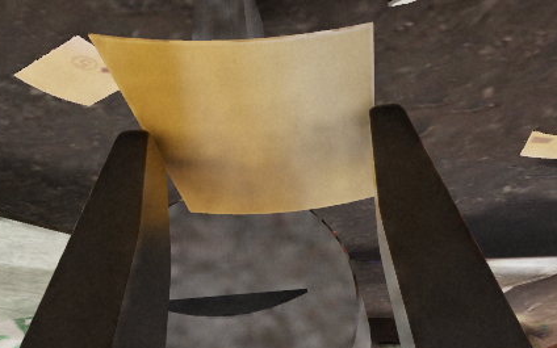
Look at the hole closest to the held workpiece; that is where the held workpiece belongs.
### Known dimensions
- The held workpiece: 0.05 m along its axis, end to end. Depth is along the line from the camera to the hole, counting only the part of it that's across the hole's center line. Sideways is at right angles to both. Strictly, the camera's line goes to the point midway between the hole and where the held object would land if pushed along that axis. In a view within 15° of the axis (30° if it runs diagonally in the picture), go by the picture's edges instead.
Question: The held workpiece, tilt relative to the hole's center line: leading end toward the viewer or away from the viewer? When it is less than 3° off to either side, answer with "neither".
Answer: neither
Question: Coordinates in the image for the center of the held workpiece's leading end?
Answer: x=282, y=209
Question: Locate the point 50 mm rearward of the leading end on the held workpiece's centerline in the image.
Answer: x=205, y=25
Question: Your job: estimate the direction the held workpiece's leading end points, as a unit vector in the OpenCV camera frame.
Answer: [0.24, 0.37, 0.90]
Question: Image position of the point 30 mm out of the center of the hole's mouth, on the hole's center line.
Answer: x=190, y=259
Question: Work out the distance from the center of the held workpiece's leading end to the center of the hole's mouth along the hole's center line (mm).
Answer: 42.1 mm
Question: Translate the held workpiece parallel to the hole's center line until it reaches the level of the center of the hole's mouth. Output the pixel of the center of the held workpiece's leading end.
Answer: x=316, y=286
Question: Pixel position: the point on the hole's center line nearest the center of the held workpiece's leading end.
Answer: x=171, y=235
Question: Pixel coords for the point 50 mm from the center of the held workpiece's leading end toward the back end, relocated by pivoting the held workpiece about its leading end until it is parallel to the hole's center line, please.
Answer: x=208, y=36
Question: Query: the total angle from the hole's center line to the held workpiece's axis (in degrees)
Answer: 1°
